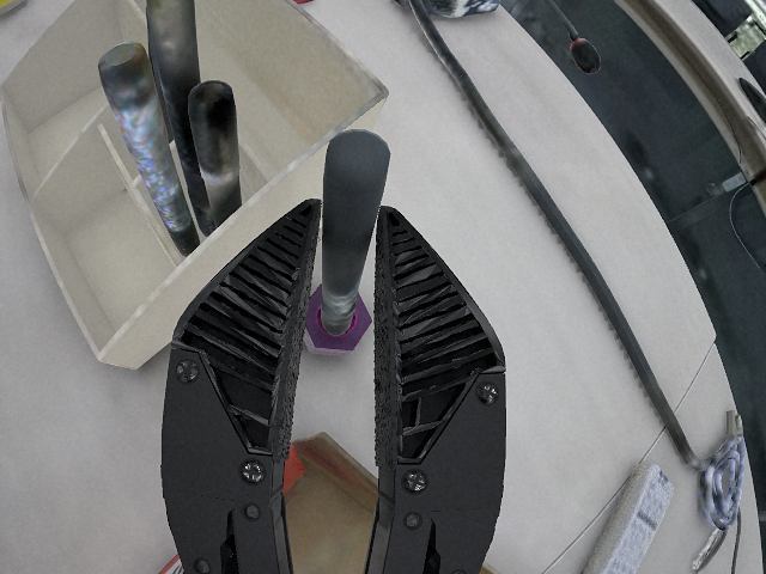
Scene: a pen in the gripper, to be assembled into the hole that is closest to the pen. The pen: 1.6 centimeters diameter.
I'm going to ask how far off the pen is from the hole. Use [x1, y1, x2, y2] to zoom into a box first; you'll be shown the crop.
[280, 280, 400, 400]
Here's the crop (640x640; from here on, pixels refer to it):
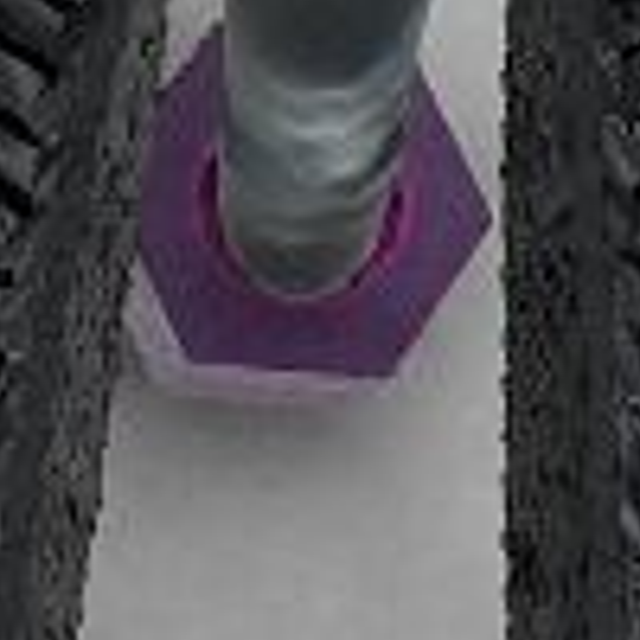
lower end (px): (299, 234)
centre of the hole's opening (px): (301, 197)
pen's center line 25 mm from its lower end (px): (307, 164)
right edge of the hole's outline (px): (403, 204)
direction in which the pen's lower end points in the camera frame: [-0.14, 0.34, 0.93]
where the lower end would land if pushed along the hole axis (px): (297, 236)
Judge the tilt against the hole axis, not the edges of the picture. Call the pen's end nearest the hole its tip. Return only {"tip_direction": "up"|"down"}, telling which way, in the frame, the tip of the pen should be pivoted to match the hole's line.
{"tip_direction": "up"}
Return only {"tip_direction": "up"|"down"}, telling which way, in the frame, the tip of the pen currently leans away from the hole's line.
{"tip_direction": "down"}
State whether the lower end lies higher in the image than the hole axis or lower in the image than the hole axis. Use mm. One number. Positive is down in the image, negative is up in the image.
4.1
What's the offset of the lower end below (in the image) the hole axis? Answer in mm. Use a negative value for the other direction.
4.1
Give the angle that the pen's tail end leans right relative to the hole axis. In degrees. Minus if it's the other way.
-8.0
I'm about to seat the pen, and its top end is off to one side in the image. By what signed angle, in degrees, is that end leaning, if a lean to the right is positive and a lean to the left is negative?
-8.0°
